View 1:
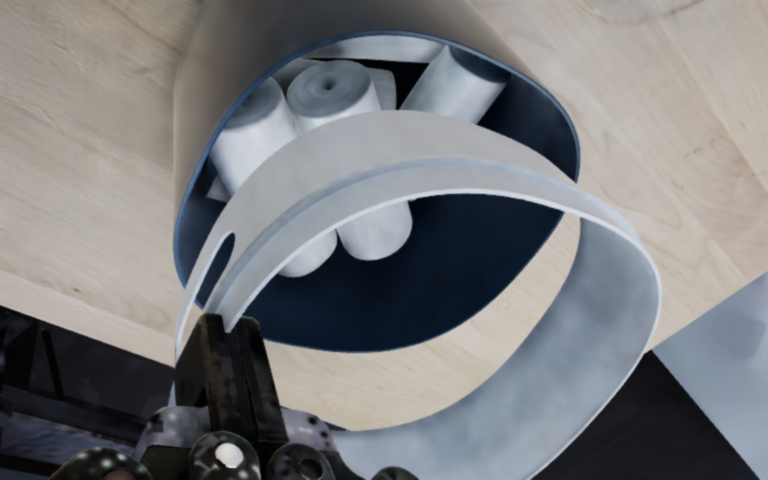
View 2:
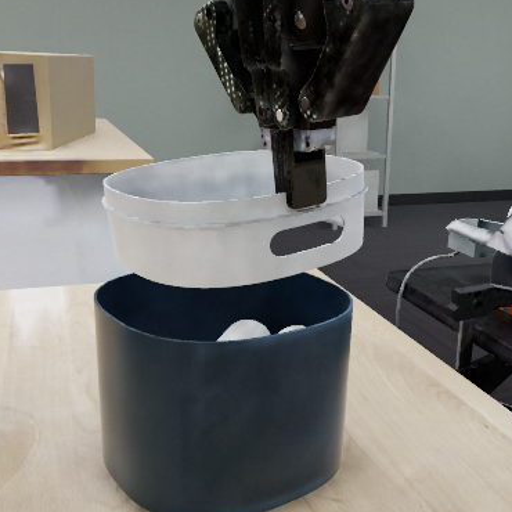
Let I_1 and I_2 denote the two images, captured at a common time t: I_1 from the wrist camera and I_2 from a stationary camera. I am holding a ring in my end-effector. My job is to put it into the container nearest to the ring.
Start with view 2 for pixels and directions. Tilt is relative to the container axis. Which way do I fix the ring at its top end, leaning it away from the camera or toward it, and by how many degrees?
Away from the camera, 3°
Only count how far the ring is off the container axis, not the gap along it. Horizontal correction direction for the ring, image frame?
left
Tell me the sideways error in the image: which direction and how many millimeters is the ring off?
Right, 8 mm
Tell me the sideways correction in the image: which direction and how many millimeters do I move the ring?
Left, 8 mm
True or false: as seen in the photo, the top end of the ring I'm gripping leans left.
True
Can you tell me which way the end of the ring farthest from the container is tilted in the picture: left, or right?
Left
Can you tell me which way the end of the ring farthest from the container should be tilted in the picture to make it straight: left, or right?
Right
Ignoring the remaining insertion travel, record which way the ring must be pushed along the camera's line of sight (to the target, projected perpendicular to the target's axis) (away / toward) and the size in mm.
Toward, 4 mm
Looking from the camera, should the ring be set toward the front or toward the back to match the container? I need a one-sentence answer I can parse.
It should be set toward the front.
